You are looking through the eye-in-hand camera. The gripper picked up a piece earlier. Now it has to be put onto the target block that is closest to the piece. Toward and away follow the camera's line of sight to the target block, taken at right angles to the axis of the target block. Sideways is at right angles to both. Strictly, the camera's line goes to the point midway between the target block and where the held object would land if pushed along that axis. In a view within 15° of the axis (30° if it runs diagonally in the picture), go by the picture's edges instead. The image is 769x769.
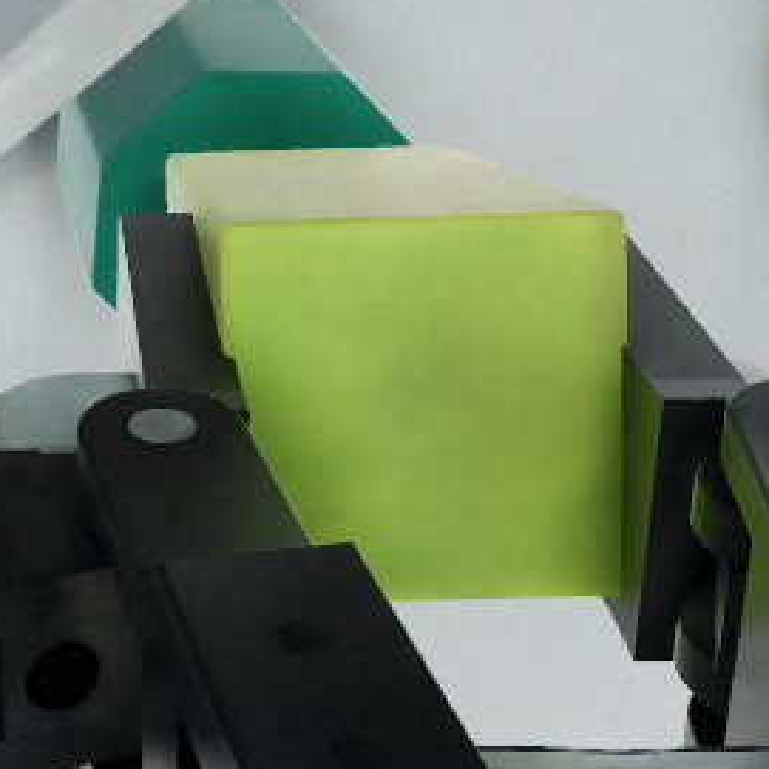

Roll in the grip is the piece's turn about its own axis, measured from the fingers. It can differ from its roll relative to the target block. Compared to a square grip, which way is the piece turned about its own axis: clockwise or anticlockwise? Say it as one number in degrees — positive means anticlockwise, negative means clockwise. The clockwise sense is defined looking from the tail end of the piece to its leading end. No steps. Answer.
1

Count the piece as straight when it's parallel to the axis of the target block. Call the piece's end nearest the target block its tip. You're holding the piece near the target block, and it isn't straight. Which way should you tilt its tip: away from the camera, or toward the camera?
toward

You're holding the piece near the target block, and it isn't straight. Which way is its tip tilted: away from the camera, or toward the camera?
away

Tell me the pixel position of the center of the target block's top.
[263, 232]

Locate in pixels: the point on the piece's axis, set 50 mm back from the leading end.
[402, 382]

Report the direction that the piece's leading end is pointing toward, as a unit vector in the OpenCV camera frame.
[0.03, -0.07, 1.00]

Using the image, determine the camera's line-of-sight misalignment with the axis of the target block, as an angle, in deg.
24°

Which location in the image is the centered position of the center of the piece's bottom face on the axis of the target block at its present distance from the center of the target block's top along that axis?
[294, 285]

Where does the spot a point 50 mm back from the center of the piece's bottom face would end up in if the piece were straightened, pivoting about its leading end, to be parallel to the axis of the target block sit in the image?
[455, 522]

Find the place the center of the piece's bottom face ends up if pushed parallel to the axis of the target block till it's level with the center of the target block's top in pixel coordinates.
[277, 232]

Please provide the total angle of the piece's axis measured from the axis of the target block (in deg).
15°
